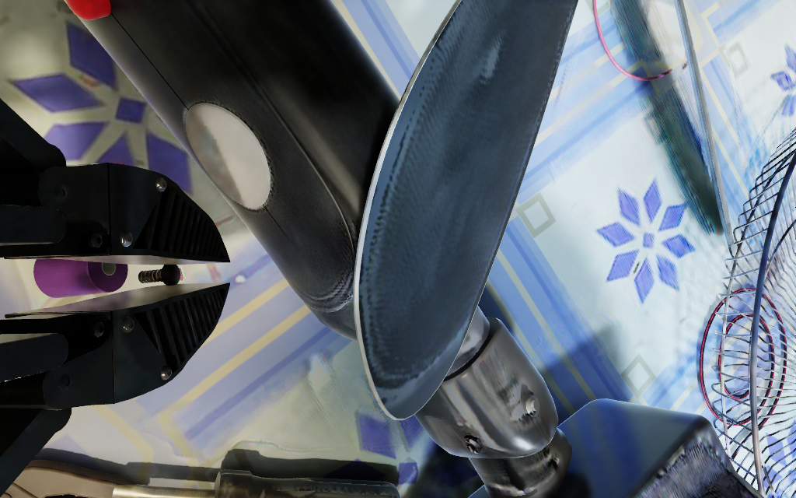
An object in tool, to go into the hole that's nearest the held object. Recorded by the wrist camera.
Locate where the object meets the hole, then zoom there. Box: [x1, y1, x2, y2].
[80, 220, 200, 340]
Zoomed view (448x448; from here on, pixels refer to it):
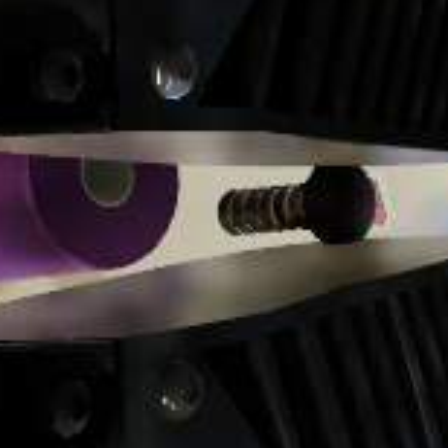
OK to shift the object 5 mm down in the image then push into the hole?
No. That move goes the wrong way. Tilt the object's tail end 3 deg farther from the camera, pivoting on its leading end. Move the object 5 mm up in the image. Then slide it straight in.
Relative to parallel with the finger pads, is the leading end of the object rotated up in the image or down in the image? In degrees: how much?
down, 4 deg
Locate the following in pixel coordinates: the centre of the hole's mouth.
(107, 172)
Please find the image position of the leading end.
(218, 214)
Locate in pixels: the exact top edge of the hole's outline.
(103, 141)
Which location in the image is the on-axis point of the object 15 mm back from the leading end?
(348, 202)
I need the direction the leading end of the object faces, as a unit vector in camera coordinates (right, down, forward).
[-0.96, 0.09, 0.28]
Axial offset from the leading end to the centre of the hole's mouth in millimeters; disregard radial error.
12 mm
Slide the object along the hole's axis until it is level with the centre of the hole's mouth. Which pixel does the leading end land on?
(111, 226)
